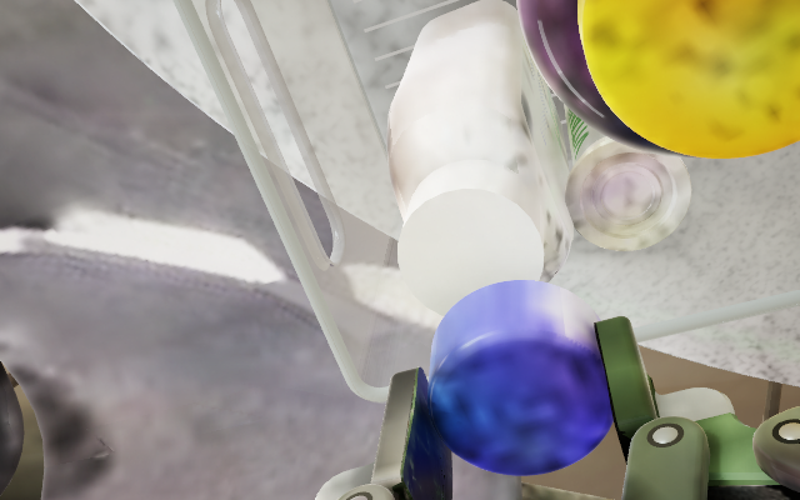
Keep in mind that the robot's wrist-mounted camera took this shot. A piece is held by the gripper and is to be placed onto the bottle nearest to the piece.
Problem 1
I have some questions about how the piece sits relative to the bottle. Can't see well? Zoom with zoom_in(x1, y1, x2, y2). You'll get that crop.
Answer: zoom_in(330, 50, 780, 500)
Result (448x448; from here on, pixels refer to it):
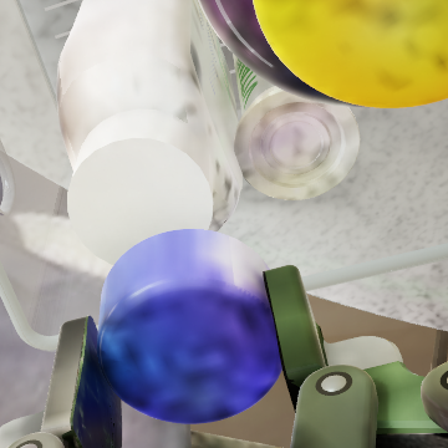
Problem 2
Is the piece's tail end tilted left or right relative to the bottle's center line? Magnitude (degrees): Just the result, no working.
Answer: 2° right
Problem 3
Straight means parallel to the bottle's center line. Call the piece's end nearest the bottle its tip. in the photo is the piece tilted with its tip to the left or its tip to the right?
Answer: left
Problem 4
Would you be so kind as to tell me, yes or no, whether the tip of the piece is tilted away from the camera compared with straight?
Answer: No
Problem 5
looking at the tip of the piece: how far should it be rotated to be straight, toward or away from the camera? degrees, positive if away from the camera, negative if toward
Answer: +5°
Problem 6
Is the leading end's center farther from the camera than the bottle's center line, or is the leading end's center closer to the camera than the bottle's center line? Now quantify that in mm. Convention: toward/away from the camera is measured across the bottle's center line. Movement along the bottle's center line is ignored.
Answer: 7.3 mm farther
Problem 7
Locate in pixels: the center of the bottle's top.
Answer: [140, 207]
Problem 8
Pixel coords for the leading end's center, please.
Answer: [188, 303]
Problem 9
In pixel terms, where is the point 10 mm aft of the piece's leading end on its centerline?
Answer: [190, 334]
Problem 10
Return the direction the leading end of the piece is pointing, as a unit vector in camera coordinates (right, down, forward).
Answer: [0.06, -0.55, 0.83]
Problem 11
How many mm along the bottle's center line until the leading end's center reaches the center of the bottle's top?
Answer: 29.4 mm
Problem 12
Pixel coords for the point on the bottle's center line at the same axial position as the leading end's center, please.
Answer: [135, 273]
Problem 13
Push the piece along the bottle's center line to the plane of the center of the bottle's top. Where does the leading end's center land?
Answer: [187, 234]
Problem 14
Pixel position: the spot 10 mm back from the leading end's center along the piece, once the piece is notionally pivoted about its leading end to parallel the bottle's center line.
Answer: [189, 330]
